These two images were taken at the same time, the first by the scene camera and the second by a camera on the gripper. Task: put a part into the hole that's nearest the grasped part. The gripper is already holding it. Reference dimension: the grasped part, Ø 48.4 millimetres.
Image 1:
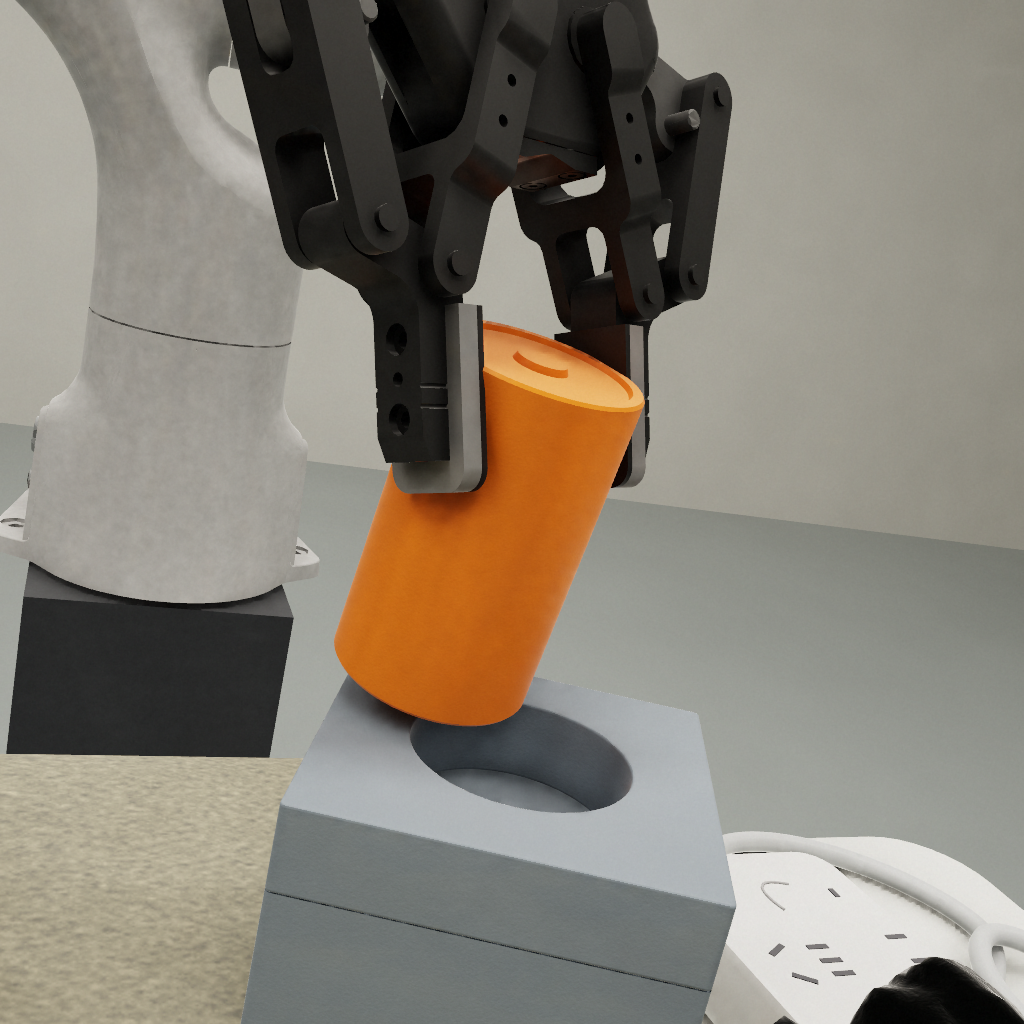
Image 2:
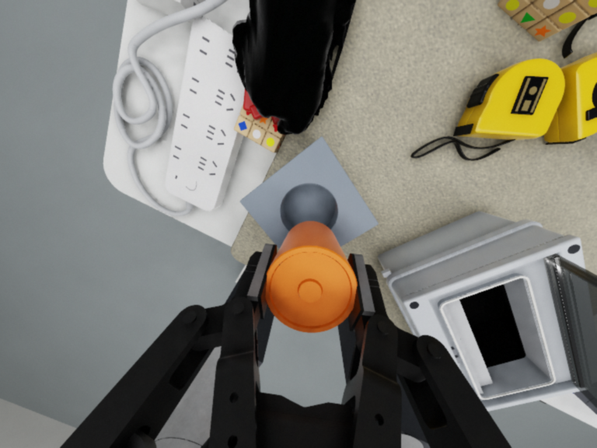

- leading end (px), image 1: [430, 666]
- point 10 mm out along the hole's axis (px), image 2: [308, 215]
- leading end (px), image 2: [310, 246]
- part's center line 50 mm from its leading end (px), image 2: [310, 268]
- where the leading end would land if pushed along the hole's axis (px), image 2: [310, 242]
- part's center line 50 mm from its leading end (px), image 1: [496, 485]
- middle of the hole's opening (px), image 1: [522, 750]
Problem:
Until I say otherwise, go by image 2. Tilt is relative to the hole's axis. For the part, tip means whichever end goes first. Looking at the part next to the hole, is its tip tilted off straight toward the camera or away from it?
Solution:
Its tip is tilted off away from the camera.
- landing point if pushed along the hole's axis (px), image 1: [423, 698]
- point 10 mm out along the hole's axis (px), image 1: [531, 711]
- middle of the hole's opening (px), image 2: [308, 212]
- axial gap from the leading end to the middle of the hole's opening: 8.6 mm
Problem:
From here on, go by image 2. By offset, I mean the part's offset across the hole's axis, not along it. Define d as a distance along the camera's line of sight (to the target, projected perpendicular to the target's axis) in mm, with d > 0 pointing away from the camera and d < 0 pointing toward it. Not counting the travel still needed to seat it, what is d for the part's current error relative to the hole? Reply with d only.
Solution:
30.1
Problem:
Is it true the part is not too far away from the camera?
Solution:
No
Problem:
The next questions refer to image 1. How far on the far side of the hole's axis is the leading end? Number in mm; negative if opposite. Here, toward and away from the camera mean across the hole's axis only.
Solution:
16.2
